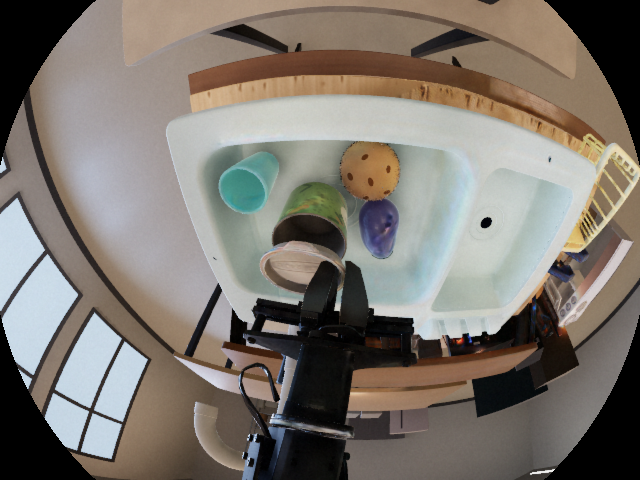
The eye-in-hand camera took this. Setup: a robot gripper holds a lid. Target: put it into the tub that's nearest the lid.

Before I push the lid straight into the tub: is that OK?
No. Swing the lid's tail end 10 deg nearer to the camera, pivoting on its leading end. Move the lid 0.7 mm to the left. Then push it straight in.
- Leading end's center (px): [304, 264]
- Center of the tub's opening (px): [308, 245]
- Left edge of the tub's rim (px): [273, 236]
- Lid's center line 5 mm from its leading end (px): [303, 270]
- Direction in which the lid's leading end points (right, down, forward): [0.13, -0.75, 0.65]
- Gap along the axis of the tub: 22.1 mm
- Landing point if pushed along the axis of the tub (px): [309, 245]
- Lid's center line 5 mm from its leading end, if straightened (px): [303, 269]
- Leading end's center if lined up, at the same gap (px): [303, 264]
